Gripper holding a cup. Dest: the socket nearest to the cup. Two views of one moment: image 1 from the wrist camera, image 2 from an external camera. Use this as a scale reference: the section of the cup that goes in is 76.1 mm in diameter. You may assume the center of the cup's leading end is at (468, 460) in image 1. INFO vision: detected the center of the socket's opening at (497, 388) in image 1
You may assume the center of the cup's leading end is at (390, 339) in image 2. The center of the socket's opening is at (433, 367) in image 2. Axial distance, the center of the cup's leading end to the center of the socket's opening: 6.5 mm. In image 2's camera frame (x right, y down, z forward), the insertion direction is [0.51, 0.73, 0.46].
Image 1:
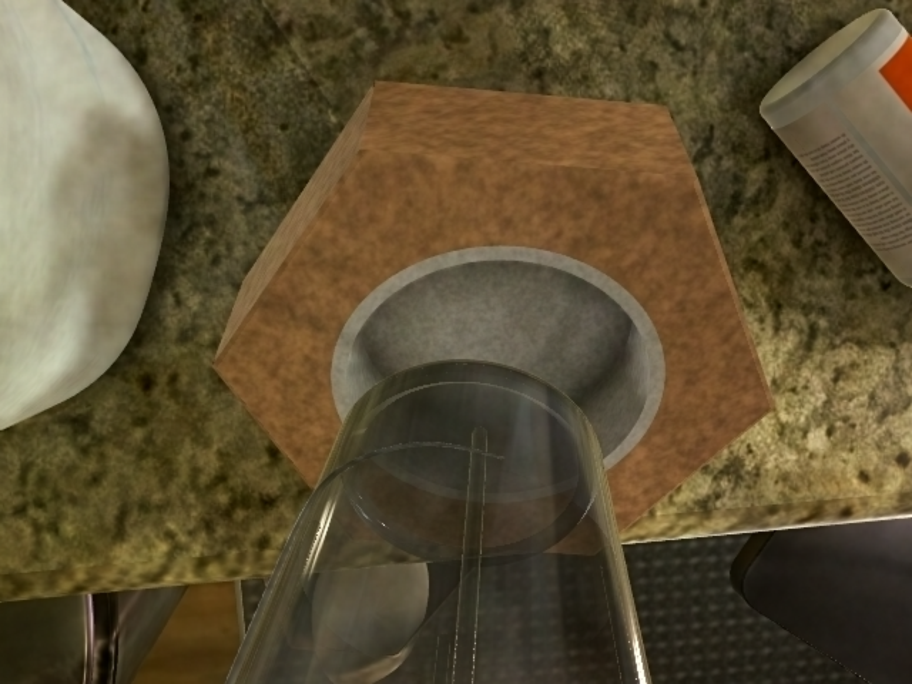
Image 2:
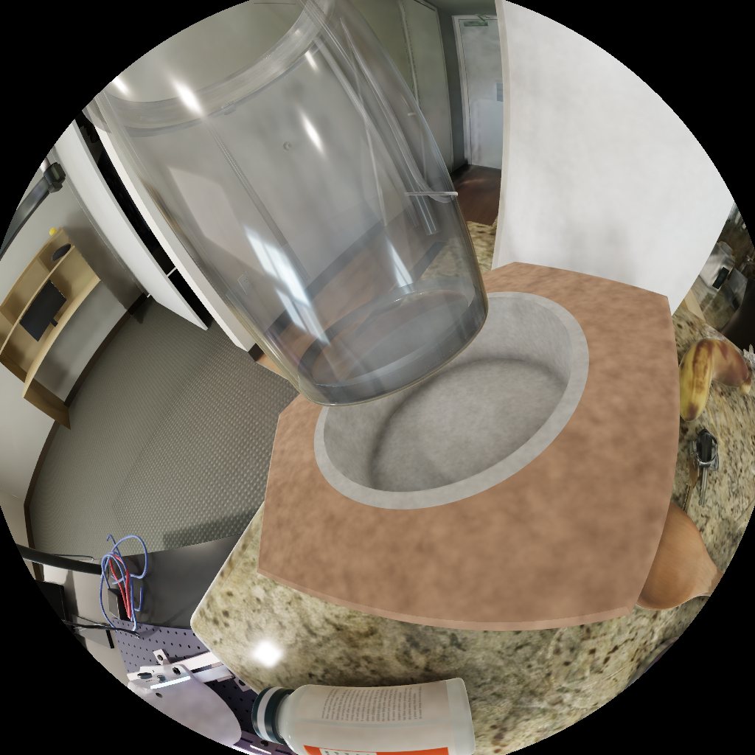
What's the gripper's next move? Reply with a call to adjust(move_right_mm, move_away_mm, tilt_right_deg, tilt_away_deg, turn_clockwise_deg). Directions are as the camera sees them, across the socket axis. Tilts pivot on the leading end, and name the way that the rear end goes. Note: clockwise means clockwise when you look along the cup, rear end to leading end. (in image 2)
adjust(7.2, -20.4, -4, 0, 0)
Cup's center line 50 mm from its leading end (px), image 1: (454, 610)
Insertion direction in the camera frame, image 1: [0.01, -0.61, 0.80]
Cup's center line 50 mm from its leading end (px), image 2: (319, 209)
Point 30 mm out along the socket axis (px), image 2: (381, 279)
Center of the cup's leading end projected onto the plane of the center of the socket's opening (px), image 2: (399, 353)
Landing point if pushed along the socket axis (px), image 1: (468, 444)
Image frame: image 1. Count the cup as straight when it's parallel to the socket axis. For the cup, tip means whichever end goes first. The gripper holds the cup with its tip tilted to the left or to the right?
The tip is tilted to the right.
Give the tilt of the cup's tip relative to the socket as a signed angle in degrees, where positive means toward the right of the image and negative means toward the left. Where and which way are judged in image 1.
+3°
